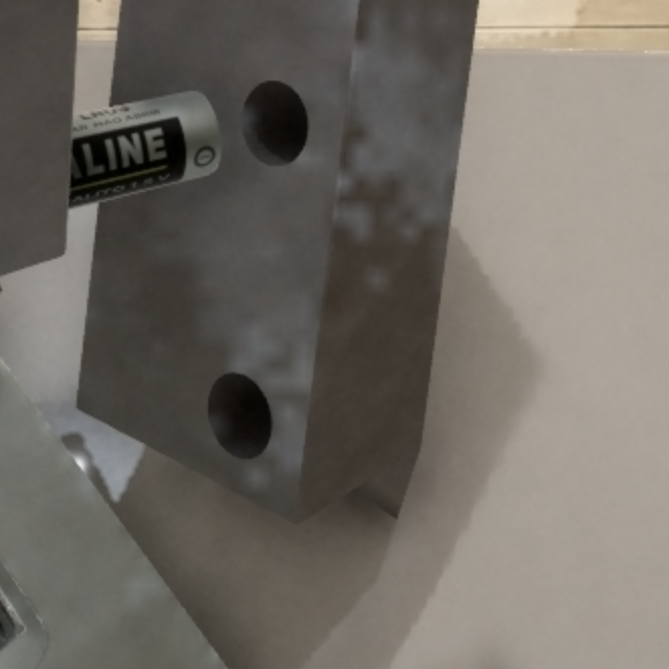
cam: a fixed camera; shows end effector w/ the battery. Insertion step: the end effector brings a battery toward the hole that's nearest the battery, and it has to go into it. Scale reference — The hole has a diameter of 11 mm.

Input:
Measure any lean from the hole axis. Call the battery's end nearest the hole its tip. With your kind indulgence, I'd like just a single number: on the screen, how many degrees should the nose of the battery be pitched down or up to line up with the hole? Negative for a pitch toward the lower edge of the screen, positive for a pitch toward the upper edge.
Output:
-4.1°
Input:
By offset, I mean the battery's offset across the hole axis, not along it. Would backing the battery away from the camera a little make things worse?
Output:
Yes
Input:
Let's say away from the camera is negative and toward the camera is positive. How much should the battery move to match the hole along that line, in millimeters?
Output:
+1 mm
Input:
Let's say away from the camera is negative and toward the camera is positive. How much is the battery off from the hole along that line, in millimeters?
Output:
-1 mm
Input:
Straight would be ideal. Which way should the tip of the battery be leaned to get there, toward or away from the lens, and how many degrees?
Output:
Away from the lens, 22.3°
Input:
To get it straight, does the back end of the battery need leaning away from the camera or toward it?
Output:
Toward the camera
